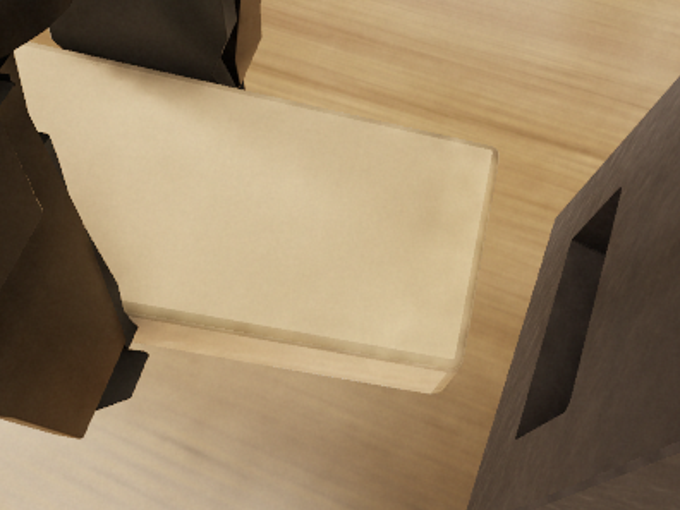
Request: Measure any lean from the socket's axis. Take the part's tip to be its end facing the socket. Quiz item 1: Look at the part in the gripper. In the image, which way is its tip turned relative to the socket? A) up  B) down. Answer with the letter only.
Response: A

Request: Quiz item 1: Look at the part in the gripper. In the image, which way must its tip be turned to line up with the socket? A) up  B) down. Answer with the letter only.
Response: B

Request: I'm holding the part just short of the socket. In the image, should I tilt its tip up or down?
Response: Down

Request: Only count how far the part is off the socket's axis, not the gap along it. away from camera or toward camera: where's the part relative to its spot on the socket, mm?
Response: toward camera, 2.7 mm
